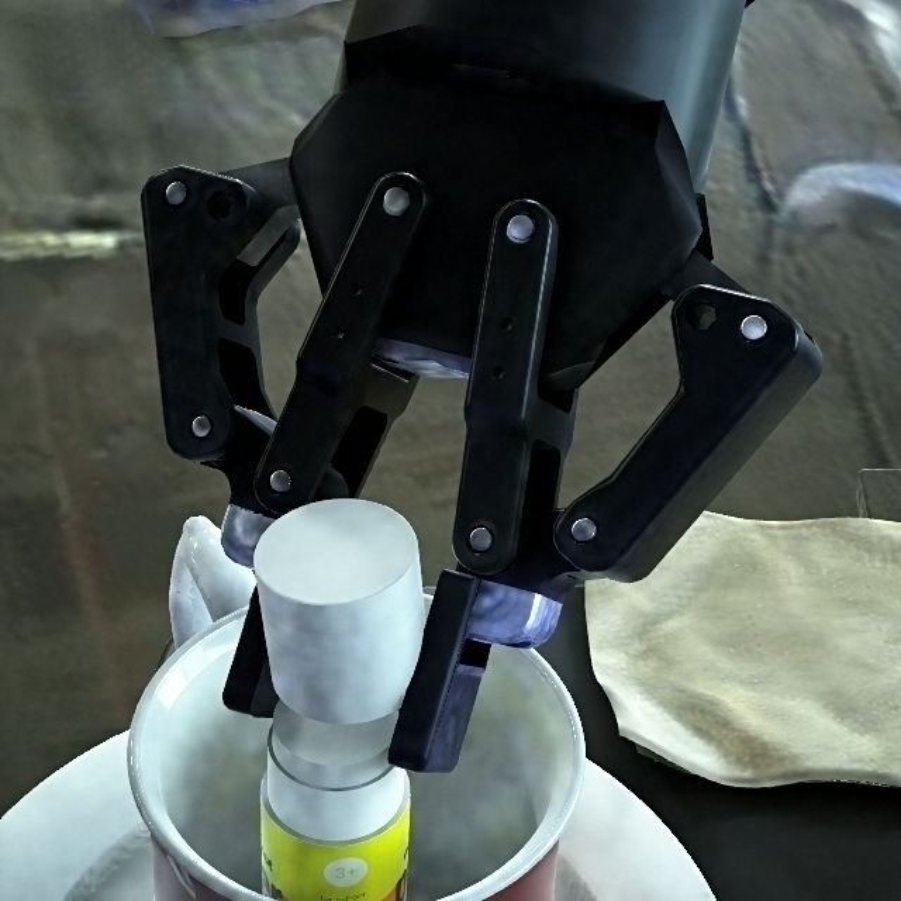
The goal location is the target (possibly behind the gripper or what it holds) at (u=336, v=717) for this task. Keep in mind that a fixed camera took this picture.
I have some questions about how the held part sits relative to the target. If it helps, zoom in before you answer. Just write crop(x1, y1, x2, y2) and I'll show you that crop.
crop(190, 450, 530, 790)
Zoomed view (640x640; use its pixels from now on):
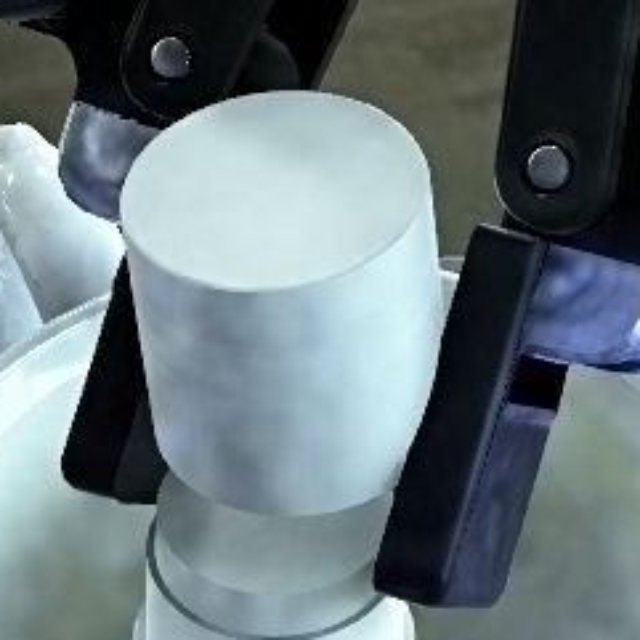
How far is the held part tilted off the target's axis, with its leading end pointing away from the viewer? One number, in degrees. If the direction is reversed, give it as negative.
-1
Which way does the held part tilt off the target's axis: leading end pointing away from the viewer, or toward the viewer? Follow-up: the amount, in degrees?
toward, 1°
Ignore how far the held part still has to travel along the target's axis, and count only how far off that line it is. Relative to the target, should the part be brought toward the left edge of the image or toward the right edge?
It should be brought toward the left edge.
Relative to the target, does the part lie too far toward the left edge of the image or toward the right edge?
It lies too far toward the right edge.
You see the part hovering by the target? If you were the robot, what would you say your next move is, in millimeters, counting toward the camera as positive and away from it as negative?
+1.4 mm
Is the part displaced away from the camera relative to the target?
Yes
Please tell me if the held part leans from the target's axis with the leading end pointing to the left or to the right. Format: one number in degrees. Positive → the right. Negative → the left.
6
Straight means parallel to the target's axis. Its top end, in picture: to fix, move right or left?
right
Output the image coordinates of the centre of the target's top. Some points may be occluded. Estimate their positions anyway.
[275, 502]
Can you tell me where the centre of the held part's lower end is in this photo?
[303, 410]
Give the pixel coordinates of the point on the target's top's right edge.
[396, 503]
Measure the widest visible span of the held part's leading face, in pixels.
299 px
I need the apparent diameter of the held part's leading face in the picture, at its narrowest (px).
205 px
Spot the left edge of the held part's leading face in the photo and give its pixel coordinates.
[154, 420]
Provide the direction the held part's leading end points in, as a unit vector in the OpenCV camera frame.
[0.07, 0.79, 0.61]
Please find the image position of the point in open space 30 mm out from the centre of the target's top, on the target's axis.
[277, 289]
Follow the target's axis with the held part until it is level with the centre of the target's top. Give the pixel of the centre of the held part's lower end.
[302, 493]
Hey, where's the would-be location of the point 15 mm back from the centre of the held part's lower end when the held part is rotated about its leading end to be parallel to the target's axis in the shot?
[305, 302]
